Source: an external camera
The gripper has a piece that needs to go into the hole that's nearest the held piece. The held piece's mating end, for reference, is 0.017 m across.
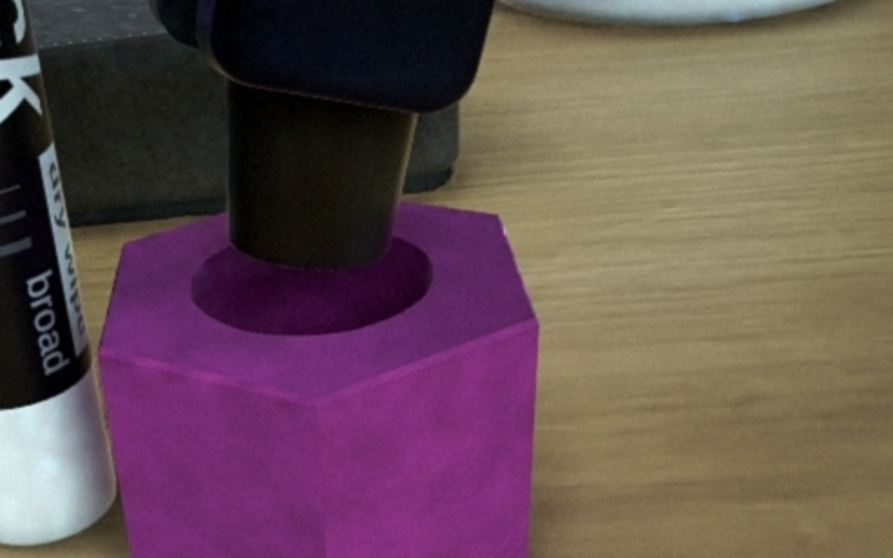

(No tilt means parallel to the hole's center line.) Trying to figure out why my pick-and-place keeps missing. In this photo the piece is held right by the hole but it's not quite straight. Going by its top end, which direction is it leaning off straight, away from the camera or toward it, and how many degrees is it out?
Away from the camera, 6°
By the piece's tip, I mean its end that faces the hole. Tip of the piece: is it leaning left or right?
Left.
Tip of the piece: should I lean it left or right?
Right.
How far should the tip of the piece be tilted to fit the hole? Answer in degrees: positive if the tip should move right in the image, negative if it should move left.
+9°
